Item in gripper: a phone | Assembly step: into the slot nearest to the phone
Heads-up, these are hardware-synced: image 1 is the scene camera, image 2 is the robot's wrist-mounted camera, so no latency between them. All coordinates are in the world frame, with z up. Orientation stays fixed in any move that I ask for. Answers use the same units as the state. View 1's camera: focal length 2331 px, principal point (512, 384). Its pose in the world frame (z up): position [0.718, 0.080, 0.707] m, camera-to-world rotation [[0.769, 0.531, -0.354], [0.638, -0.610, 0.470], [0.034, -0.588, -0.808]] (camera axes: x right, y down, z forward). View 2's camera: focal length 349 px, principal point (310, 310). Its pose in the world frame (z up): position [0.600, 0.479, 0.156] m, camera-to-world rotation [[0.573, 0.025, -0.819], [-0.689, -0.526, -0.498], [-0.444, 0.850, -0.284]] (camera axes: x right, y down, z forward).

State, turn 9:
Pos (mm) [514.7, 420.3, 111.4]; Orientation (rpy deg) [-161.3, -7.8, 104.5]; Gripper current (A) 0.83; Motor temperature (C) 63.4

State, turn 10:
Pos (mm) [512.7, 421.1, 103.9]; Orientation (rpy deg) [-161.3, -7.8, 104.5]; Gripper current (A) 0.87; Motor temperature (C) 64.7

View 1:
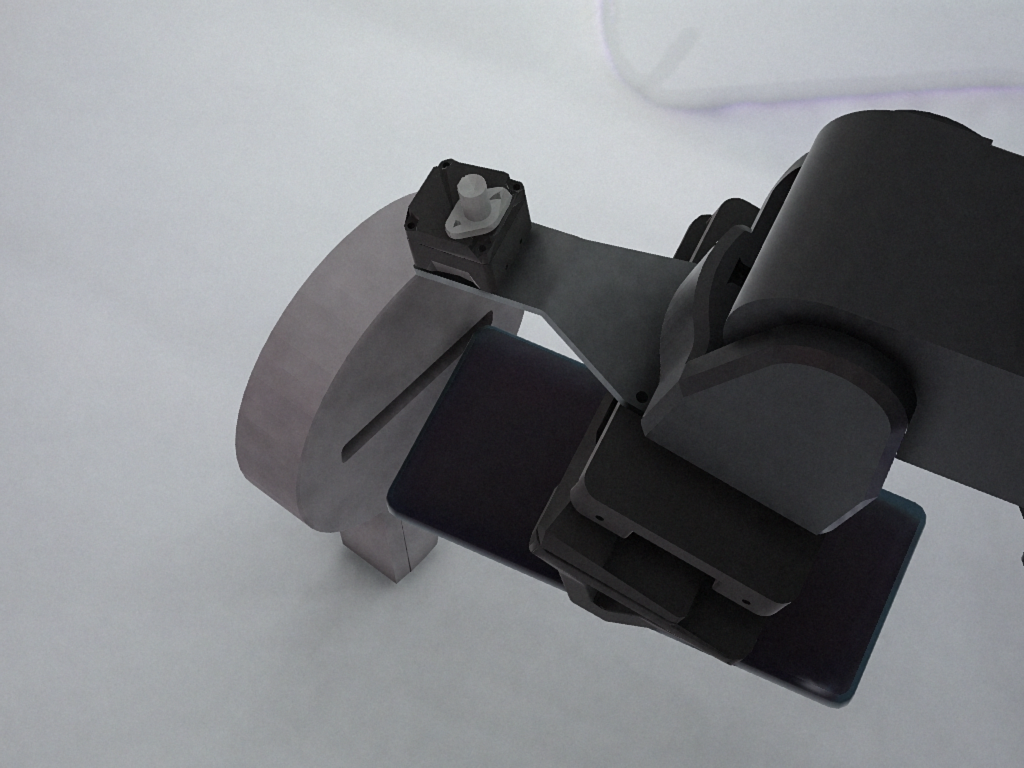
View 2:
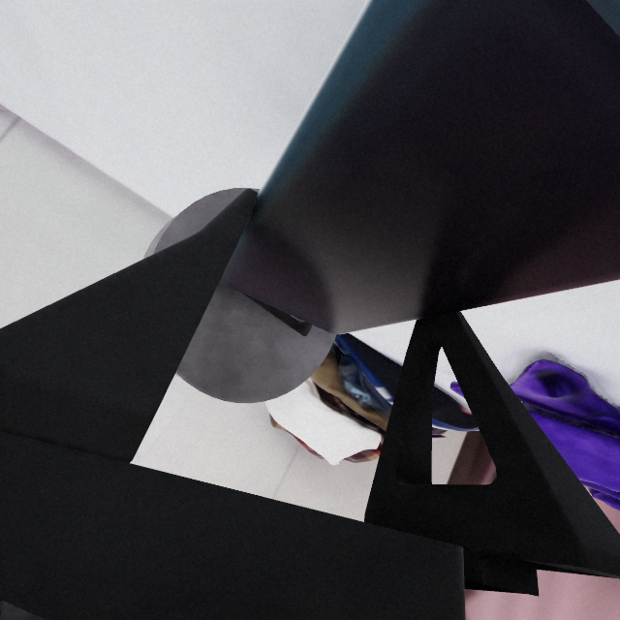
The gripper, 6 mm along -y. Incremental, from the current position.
[0.0, -6.0, 0.0]
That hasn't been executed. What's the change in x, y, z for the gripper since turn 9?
[-2.0, 0.8, -7.5]
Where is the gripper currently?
[512.7, 421.1, 103.9]
